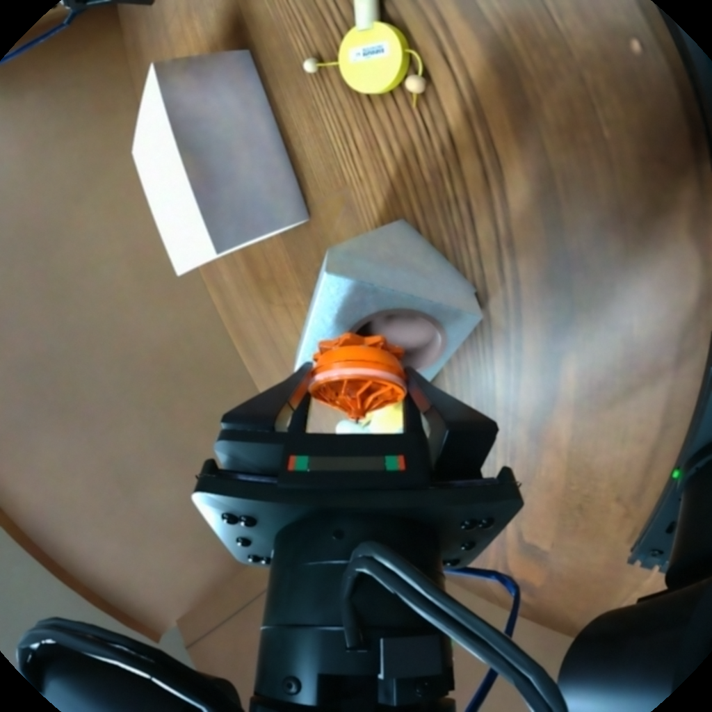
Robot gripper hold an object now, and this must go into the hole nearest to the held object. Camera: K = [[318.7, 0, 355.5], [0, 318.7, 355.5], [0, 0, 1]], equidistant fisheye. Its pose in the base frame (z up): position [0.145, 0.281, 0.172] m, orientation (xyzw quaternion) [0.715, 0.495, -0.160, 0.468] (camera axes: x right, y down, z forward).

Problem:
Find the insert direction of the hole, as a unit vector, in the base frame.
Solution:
[-0.51, -0.47, -0.72]
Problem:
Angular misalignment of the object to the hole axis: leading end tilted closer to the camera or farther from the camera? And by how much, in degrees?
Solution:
Closer, 14°
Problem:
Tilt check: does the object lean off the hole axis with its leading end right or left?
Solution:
Right
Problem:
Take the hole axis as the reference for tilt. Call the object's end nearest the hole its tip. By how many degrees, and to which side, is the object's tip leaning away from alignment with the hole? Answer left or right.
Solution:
3 degrees, right
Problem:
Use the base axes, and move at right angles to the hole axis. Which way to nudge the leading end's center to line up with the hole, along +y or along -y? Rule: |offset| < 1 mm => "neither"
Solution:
+y
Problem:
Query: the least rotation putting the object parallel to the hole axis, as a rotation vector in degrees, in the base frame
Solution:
[-7, -7, 10]
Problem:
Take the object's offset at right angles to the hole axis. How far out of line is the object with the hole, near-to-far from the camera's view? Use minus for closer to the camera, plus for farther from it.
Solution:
-12.4 mm
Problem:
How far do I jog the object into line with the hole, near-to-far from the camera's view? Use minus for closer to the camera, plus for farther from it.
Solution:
+12.4 mm
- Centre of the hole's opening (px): (396, 347)
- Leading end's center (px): (358, 355)
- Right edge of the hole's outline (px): (440, 344)
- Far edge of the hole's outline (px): (395, 374)
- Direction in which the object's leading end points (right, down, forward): [0.03, -0.90, 0.44]
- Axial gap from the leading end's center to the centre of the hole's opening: 15.0 mm
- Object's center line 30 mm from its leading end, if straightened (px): (358, 401)
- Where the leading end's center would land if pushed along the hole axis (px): (358, 335)
